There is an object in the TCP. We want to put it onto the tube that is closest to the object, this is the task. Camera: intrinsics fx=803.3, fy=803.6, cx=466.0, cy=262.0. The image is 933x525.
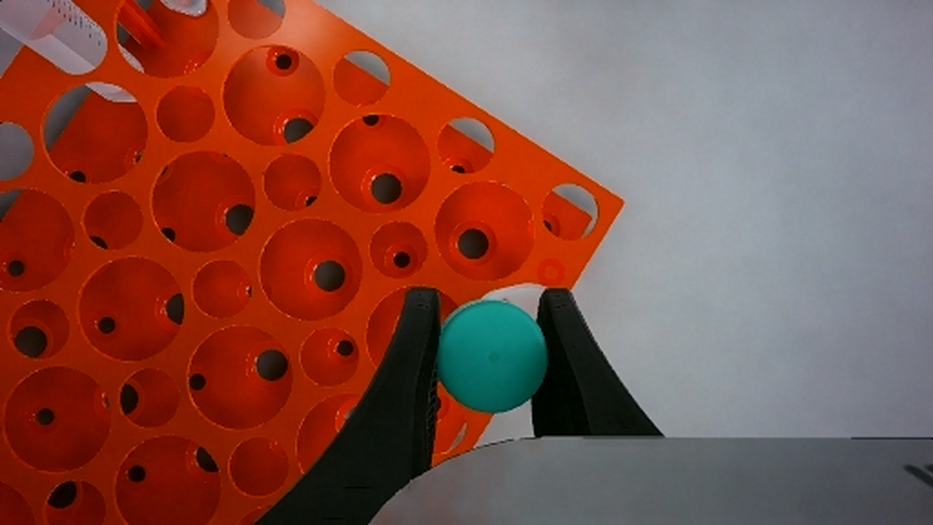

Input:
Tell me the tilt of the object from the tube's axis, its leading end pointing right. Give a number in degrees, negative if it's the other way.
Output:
1.1

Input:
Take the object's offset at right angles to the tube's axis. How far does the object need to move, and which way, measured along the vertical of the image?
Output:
5.7 mm toward the top

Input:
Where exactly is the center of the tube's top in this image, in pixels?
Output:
(529, 322)

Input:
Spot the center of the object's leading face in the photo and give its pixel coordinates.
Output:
(488, 354)

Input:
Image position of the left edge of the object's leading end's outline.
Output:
(433, 354)

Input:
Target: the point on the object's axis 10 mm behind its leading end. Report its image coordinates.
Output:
(492, 357)

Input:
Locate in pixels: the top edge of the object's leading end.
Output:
(488, 298)

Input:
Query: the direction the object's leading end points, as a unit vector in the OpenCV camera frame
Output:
[-0.04, 0.06, 1.00]

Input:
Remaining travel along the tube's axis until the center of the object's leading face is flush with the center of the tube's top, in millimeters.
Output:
Can't tell exactly from nearly end-on: probably 5 to 23 mm. A side view would settle it.

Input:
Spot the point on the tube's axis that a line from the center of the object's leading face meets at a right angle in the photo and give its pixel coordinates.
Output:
(541, 324)

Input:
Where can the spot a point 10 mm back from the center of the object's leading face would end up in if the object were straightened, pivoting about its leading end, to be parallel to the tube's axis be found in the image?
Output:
(493, 357)

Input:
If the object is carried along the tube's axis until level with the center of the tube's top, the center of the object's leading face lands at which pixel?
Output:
(481, 349)

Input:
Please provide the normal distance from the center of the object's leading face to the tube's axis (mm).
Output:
11.7 mm
